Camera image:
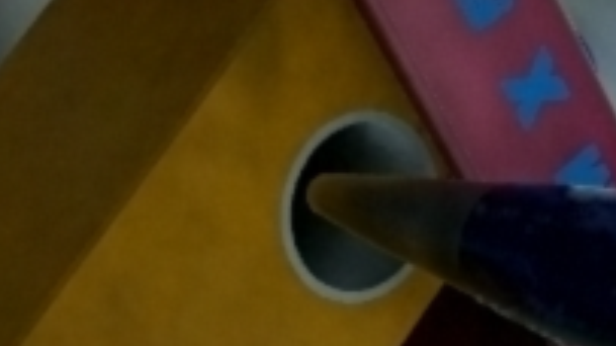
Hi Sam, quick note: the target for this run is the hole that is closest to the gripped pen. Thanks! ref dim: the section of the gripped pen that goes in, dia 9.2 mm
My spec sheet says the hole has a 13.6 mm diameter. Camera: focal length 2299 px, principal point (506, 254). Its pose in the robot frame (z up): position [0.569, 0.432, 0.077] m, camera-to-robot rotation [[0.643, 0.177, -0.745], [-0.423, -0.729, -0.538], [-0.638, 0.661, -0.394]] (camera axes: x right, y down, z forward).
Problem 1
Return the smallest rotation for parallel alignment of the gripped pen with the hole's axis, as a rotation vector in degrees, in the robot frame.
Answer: [0, -4, 7]
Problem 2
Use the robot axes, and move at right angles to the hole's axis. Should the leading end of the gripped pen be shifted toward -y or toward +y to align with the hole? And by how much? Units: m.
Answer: 0.0074 m -y
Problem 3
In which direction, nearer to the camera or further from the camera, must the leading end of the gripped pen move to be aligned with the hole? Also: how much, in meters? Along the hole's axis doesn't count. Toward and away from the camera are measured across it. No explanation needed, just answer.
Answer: 0.0090 m further
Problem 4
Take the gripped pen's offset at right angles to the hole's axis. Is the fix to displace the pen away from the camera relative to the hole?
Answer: Yes
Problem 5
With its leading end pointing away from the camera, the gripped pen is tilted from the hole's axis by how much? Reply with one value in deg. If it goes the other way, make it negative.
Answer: -8
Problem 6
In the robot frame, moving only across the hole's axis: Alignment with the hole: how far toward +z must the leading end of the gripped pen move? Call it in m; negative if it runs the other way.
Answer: -0.0052
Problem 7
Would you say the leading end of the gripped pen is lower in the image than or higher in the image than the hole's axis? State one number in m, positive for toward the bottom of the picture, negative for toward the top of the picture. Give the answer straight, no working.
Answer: -0.0002
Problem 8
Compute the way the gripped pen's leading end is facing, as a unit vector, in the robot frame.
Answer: [-0.99, 0.11, 0.08]
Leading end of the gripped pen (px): (317, 191)
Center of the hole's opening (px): (361, 207)
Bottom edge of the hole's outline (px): (339, 290)
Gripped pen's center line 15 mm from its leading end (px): (462, 232)
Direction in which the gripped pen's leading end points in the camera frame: [-0.73, -0.21, 0.65]
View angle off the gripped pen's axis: 45 deg
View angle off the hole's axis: 38 deg
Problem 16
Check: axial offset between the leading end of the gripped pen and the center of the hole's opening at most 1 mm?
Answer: No
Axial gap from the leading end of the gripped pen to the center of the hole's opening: 0.0059 m
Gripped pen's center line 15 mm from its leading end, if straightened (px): (442, 225)
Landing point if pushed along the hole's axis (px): (272, 179)
